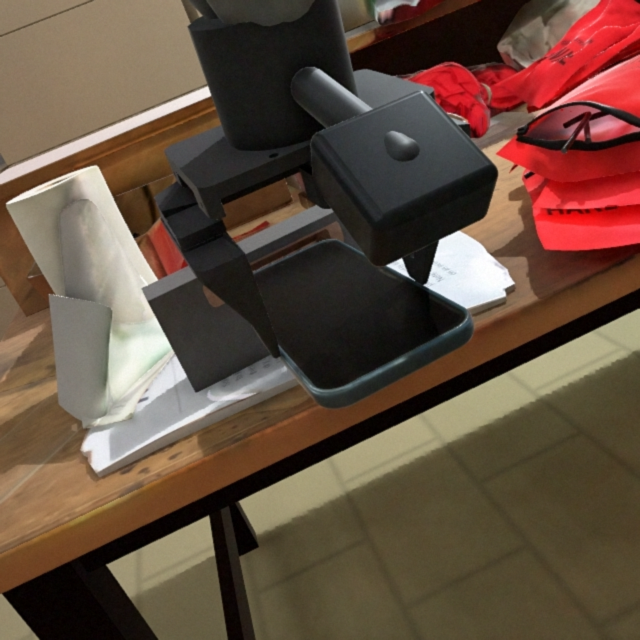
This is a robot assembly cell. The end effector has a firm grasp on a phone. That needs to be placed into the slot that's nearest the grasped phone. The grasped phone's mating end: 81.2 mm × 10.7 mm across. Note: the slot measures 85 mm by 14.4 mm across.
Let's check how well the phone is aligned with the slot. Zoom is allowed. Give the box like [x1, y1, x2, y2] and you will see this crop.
[100, 190, 410, 500]
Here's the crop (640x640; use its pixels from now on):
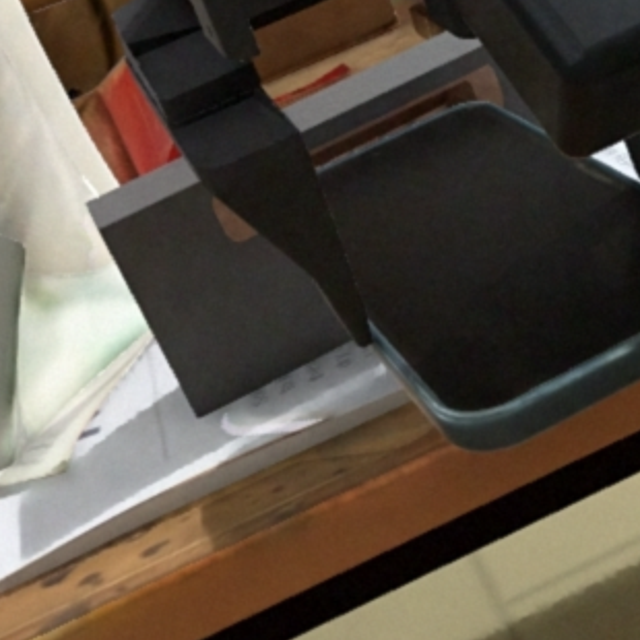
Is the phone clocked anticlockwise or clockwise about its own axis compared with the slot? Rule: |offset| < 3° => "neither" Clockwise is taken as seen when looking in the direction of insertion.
neither
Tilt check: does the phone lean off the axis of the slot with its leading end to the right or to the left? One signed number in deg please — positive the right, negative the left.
-1
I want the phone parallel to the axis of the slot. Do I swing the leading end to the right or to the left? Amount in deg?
Right, 1°
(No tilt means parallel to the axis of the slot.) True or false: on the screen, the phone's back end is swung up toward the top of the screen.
False
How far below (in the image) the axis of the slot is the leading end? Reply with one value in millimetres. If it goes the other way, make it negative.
-0.2
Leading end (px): (371, 158)
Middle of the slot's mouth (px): (363, 153)
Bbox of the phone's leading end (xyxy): [280, 106, 460, 210]
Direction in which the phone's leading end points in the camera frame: [-0.37, -0.32, 0.87]
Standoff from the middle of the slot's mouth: 8.6 mm
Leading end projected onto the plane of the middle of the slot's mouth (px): (363, 152)
